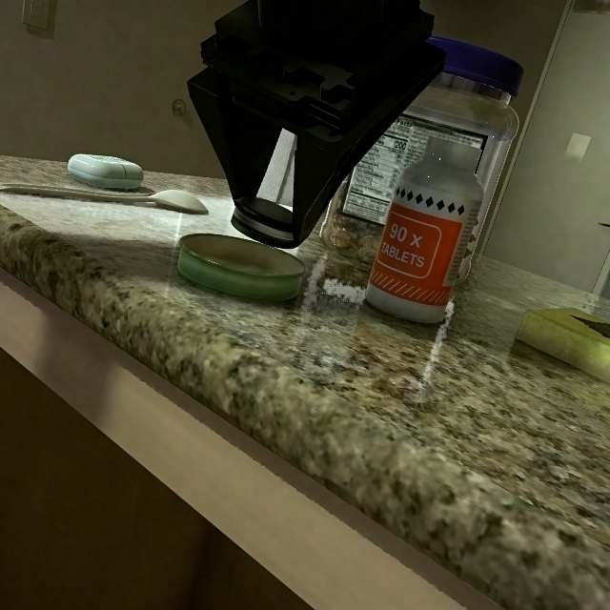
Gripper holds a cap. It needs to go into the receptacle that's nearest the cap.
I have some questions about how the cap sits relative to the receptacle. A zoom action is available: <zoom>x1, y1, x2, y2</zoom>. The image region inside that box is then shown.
<zoom>130, 150, 380, 400</zoom>
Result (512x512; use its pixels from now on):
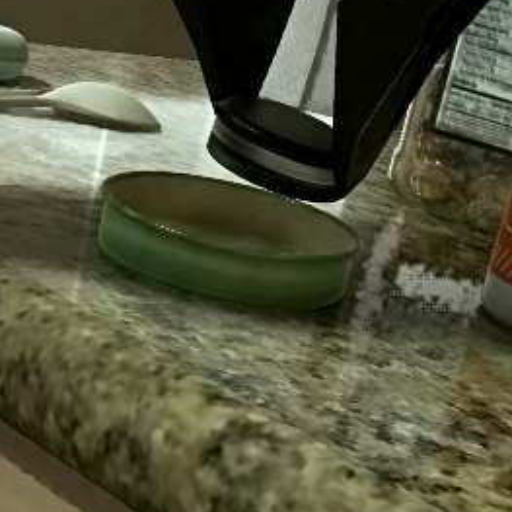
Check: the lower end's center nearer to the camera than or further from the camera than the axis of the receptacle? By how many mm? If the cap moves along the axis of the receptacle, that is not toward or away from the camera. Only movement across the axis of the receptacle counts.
Unclear from this view: somewhere between 2.0 mm nearer and 9.0 mm further. A closer look or another angle would help.
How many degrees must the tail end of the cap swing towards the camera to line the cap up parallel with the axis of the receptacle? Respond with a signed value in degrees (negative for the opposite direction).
-5
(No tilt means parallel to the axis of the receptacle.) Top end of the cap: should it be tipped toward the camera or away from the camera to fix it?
away
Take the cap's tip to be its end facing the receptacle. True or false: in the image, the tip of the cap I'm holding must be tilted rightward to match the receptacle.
True
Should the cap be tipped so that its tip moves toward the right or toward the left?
Its tip should move toward the right.
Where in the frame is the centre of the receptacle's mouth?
x=235, y=210
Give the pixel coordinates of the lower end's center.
x=274, y=170
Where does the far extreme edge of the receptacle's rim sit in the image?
x=242, y=184
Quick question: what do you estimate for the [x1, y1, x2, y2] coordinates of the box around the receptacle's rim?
[108, 172, 356, 253]
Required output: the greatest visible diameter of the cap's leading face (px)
145 px
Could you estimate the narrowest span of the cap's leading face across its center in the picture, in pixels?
40 px
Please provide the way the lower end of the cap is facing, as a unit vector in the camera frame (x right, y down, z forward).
[-0.37, 0.86, 0.36]
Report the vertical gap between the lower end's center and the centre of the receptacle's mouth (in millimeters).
12.5 mm
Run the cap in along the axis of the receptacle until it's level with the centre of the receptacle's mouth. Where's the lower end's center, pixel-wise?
x=264, y=213
